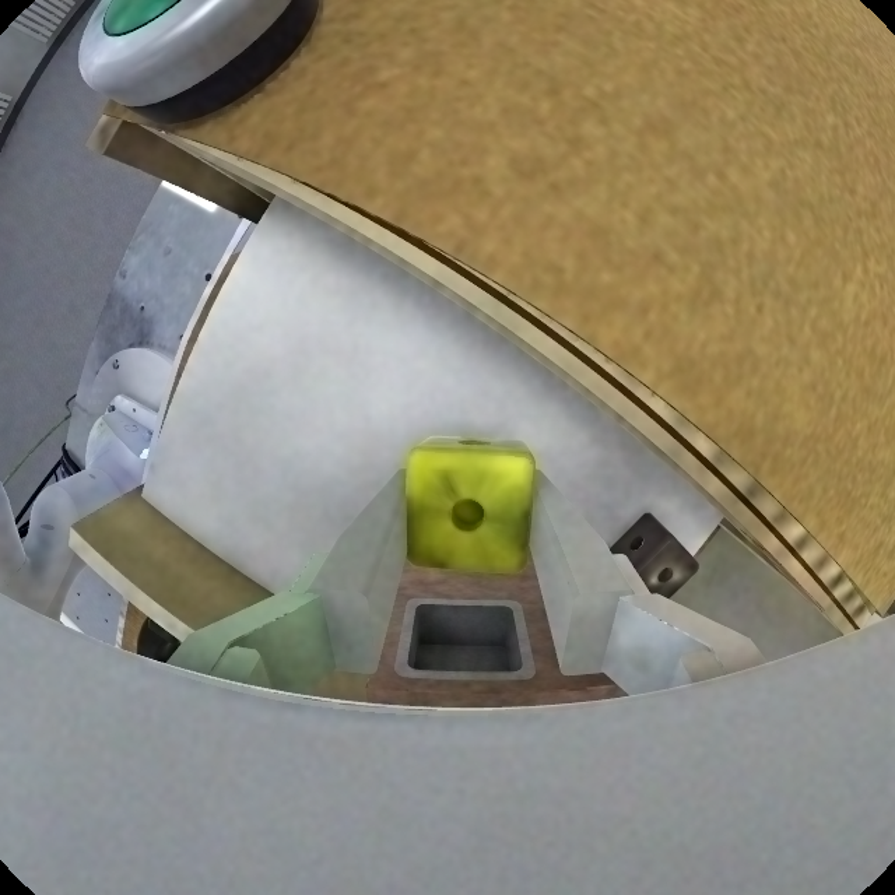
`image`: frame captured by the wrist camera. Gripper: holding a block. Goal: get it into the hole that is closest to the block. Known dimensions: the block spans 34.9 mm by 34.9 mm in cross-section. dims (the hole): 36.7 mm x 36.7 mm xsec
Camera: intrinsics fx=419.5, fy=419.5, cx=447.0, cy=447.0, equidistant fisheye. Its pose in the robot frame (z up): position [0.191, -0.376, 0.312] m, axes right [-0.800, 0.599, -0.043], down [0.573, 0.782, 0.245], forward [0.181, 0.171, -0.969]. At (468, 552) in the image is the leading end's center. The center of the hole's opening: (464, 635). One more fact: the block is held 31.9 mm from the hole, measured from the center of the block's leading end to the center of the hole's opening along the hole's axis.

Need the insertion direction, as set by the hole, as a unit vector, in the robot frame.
[0.62, 0.78, 0.00]
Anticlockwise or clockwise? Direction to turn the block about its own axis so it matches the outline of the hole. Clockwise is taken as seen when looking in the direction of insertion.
anticlockwise
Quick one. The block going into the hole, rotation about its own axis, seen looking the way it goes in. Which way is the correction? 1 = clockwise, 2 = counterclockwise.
2
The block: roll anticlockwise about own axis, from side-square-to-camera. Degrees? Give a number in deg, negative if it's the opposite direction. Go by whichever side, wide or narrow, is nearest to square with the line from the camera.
-3
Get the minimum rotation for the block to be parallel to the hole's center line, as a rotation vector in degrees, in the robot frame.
[-5, 4, 0]
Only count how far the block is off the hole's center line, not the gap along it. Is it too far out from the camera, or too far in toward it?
Too far out from the camera, 3 mm.
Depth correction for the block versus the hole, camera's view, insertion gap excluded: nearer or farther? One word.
nearer
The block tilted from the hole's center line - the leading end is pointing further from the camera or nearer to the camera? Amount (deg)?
nearer, 6°
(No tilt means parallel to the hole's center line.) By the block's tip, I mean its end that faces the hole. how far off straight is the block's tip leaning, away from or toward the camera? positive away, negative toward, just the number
-6°
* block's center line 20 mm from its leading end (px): (472, 491)
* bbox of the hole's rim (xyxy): [406, 603, 523, 671]
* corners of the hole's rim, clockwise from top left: (416, 603), (511, 605), (523, 671), (406, 669)
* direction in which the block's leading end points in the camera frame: [-0.04, 0.99, 0.14]
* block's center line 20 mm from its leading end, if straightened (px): (471, 493)
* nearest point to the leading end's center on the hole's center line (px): (469, 556)
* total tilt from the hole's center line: 6°
